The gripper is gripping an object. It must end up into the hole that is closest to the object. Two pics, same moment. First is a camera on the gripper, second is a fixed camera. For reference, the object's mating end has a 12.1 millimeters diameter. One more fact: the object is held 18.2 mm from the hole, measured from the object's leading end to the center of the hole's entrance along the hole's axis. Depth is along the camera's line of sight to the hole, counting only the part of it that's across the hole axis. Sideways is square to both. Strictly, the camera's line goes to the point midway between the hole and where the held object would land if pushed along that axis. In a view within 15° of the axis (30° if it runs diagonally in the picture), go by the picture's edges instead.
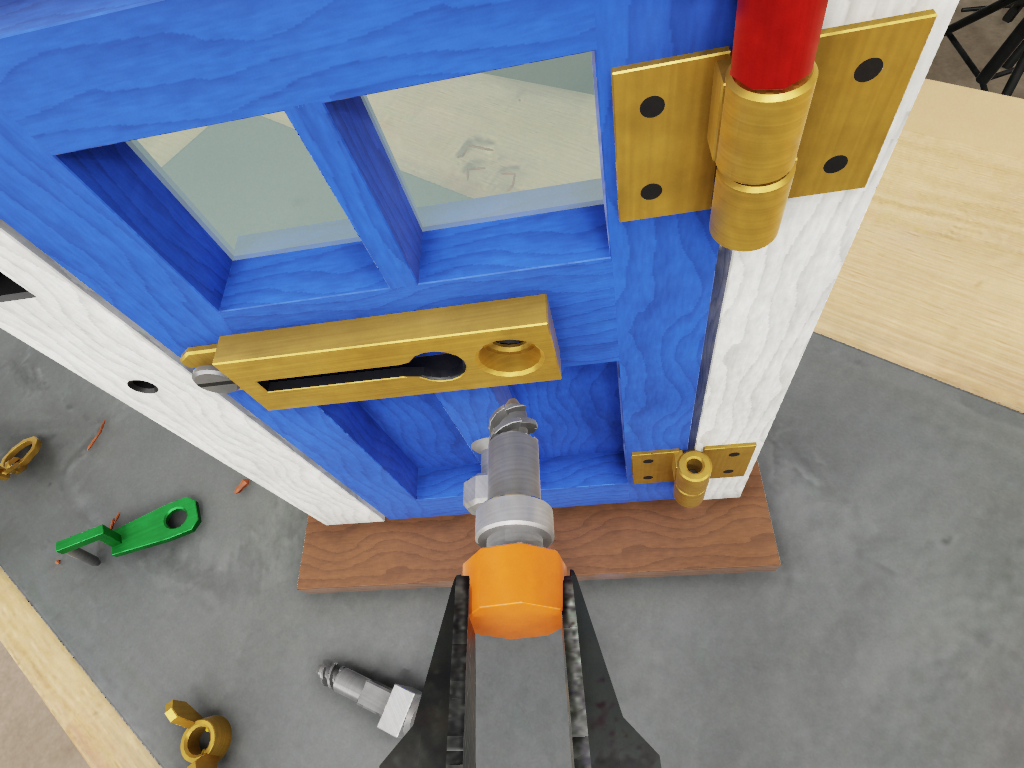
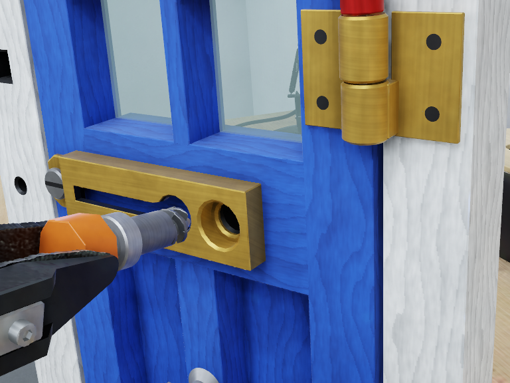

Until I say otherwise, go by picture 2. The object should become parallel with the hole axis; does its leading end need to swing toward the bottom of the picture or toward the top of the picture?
up
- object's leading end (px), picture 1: [512, 400]
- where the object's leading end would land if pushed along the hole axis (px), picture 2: [222, 203]
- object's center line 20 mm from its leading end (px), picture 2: [147, 232]
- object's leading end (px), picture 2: [188, 221]
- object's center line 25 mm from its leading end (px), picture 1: [514, 486]
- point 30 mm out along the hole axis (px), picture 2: [162, 257]
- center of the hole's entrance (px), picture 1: [509, 358]
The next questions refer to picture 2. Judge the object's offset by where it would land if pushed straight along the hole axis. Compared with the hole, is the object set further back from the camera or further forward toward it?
Further forward
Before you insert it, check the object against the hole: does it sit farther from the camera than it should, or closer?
Closer
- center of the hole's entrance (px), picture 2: [218, 225]
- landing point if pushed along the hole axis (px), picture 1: [511, 340]
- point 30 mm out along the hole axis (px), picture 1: [511, 457]
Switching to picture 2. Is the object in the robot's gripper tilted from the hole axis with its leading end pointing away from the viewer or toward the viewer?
away
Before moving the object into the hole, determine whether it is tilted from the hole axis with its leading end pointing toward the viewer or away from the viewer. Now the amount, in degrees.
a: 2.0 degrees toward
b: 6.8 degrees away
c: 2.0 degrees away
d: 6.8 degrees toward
b
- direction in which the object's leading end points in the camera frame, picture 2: [0.56, -0.14, 0.82]
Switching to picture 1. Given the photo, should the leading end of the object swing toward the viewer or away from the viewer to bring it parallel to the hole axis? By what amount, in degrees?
toward, 10.3 degrees
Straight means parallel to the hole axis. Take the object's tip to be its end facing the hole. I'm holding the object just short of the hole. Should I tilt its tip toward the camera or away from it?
Toward the camera.
